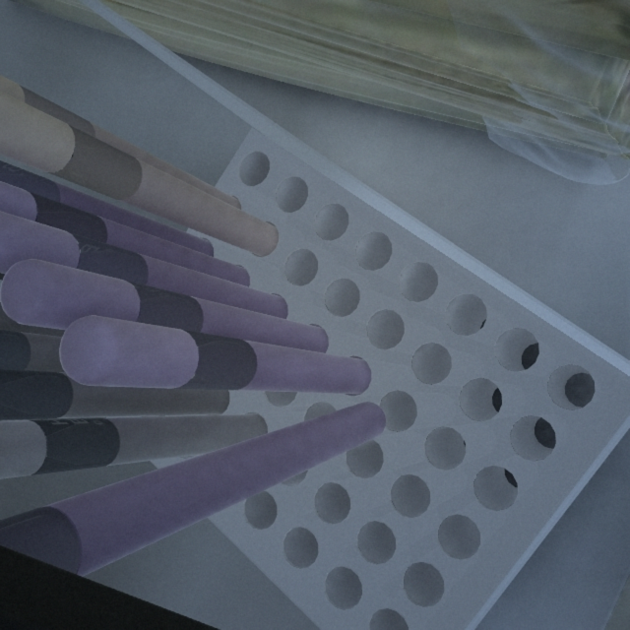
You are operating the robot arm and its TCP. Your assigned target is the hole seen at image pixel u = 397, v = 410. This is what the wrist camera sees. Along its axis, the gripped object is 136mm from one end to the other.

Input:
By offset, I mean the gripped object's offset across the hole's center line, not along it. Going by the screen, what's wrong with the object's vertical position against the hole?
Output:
It's low

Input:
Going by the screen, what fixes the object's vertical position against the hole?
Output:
Bring it higher

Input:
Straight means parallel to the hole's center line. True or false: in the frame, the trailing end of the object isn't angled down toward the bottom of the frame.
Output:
False

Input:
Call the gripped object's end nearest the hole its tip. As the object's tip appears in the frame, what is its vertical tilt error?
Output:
Tip tilted up

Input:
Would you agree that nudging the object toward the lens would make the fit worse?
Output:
No

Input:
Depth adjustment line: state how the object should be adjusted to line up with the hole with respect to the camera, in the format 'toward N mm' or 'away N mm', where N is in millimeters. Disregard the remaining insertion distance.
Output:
toward 5.5 mm

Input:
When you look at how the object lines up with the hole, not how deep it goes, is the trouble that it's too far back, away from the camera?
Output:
Yes

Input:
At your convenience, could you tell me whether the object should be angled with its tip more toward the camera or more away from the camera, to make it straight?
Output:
Away

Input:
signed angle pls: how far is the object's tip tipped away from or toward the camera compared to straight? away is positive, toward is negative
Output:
-2°
